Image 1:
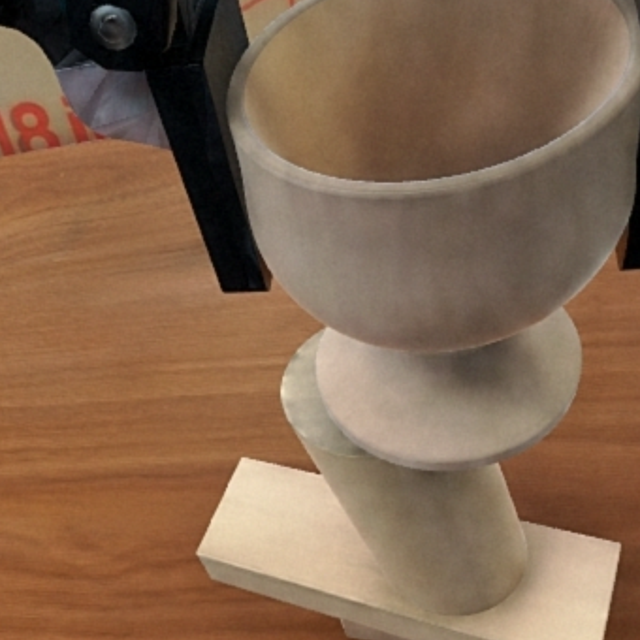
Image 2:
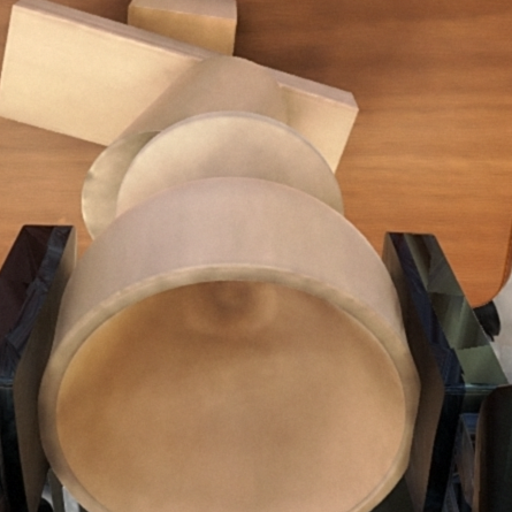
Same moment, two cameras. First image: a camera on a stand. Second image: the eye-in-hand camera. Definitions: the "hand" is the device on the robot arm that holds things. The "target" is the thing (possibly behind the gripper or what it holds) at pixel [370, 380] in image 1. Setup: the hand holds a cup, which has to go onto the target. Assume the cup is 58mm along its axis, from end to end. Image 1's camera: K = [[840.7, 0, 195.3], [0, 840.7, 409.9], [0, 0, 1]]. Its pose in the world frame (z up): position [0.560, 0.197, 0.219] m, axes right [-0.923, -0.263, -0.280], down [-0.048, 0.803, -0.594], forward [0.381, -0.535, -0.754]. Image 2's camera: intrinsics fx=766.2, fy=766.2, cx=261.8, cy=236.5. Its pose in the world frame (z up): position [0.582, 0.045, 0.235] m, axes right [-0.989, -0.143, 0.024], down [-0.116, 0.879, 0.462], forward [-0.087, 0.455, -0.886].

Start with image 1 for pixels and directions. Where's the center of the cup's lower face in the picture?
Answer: (443, 369)
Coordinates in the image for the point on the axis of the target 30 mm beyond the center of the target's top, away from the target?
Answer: (344, 252)
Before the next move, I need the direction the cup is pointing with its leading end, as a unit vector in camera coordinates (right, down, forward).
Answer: [0.26, 0.58, 0.77]
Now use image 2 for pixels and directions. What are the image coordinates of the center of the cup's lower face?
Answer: (230, 214)
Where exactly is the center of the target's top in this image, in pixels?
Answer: (165, 210)
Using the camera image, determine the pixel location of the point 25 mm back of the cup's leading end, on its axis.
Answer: (231, 286)
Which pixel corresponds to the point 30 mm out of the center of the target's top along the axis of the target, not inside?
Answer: (148, 294)
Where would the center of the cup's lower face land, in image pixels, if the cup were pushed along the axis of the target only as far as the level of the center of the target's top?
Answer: (230, 210)
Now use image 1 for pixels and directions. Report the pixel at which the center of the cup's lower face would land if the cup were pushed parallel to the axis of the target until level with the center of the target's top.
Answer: (444, 375)
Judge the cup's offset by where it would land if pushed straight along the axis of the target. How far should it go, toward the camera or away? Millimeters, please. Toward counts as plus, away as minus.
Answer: -1.2 mm
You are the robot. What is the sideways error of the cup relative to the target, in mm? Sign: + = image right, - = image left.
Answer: +12.2 mm
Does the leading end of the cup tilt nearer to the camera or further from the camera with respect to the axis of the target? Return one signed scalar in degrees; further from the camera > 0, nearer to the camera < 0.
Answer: 1
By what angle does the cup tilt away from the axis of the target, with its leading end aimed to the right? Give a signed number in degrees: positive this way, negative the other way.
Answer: -1
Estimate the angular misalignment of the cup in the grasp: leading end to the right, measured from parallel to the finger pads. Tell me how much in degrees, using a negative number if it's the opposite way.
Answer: 0
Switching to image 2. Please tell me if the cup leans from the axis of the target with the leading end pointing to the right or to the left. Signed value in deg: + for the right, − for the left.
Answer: -1
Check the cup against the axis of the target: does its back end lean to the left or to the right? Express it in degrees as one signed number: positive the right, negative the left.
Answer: 1
